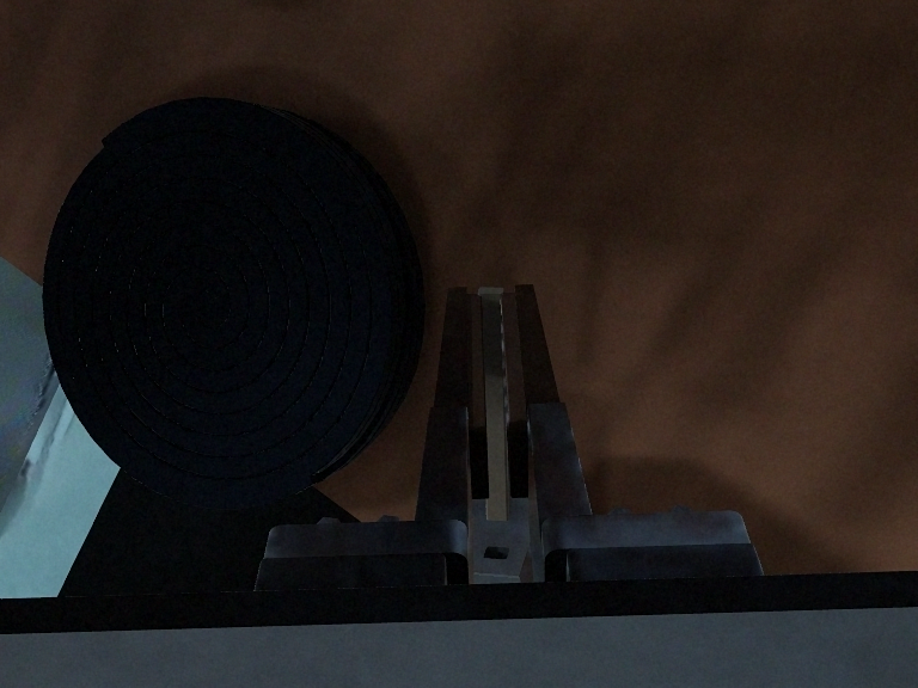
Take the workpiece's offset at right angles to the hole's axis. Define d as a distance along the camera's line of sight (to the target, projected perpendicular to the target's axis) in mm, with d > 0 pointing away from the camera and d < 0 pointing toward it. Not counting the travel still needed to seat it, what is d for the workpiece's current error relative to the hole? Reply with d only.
2

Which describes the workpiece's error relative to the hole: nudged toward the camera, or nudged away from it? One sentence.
It's nudged away from the camera.

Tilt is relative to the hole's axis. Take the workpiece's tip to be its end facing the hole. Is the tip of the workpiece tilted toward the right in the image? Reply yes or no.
no

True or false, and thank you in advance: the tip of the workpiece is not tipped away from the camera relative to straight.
True

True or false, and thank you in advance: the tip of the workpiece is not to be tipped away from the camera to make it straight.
False

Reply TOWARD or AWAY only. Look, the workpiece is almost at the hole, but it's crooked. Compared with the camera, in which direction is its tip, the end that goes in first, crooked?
TOWARD

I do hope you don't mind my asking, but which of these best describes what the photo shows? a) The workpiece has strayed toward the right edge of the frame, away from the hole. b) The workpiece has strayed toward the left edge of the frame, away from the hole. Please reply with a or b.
a

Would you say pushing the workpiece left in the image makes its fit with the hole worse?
No

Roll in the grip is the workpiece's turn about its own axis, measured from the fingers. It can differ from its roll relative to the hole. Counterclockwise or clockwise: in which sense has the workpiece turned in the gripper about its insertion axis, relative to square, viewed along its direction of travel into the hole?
Clockwise

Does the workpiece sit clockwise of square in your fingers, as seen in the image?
Yes

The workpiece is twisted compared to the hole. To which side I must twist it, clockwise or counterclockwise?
Clockwise
